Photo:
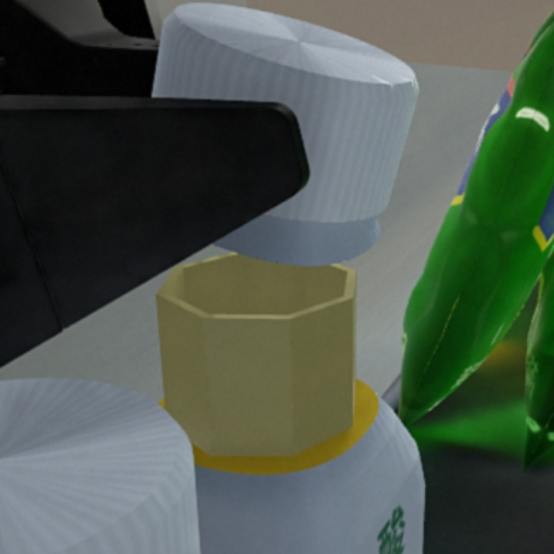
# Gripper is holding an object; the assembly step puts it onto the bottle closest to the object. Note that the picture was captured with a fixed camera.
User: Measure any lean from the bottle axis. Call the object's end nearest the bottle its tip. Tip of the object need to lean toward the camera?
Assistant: Yes
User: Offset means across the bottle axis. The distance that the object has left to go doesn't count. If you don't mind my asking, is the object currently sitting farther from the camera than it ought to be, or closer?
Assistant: farther
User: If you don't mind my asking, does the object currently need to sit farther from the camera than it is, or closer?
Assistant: closer
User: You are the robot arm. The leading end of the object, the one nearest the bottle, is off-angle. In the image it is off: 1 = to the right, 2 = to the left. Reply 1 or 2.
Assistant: 2
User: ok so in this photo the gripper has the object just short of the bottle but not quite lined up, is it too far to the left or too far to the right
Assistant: too far to the right
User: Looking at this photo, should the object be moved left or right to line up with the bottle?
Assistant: It should be moved left.
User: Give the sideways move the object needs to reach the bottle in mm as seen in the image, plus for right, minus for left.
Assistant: -0.7 mm
